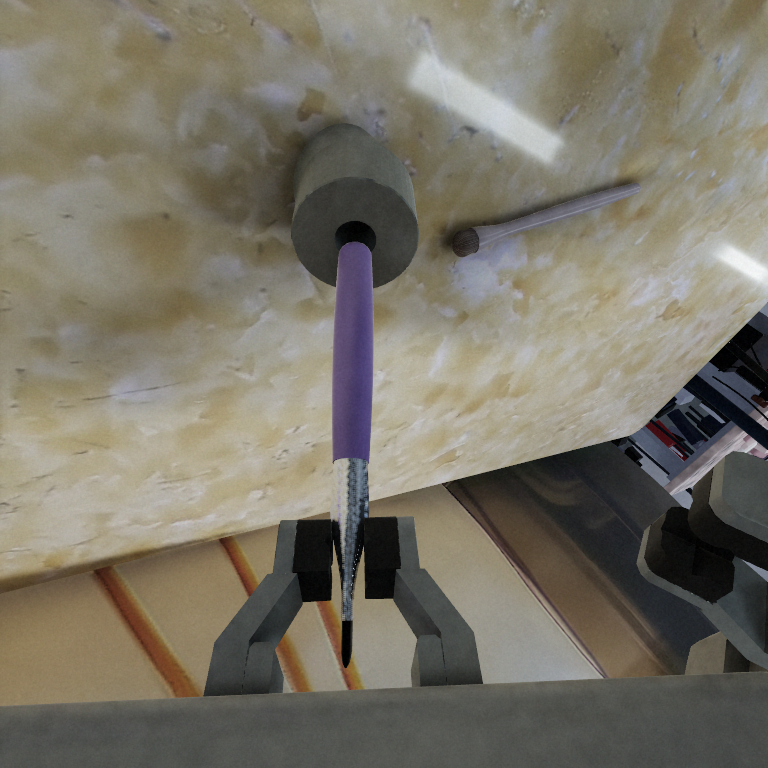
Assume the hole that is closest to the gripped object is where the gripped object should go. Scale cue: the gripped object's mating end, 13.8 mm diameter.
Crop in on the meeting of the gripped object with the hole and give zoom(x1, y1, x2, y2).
zoom(240, 170, 450, 380)
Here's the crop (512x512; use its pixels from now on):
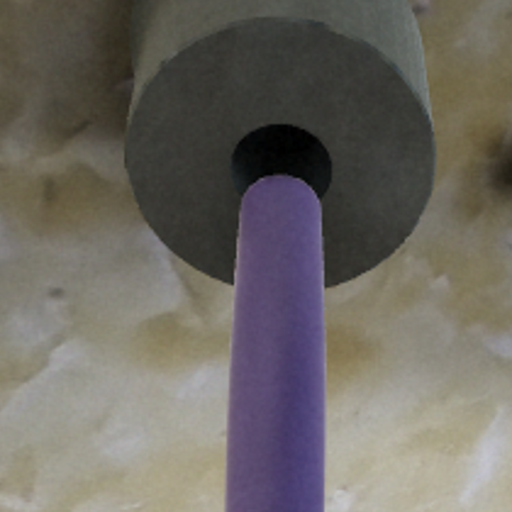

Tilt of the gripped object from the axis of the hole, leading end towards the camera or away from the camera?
Towards

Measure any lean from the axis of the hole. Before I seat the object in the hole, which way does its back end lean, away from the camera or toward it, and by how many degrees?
Away from the camera, by 16 degrees.

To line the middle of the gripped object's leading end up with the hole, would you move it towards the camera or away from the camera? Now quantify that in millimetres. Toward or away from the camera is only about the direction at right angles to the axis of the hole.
Away, 4.5 mm

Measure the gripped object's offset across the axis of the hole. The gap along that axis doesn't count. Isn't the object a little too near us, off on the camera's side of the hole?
Yes

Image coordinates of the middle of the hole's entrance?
(281, 170)

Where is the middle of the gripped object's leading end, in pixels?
(281, 186)

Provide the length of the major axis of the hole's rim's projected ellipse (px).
103 px

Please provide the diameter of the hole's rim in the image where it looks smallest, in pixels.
90 px

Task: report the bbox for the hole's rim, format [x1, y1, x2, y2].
[229, 124, 332, 214]

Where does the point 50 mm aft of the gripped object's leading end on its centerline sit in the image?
(275, 462)

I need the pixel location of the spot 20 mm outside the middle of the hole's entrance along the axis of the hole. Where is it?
(279, 240)

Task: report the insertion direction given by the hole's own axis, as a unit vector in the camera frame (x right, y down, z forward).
[-0.02, -0.76, 0.65]

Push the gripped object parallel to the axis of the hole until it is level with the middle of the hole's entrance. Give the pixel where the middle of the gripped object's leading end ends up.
(282, 147)

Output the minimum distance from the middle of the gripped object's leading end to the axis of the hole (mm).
4.5 mm
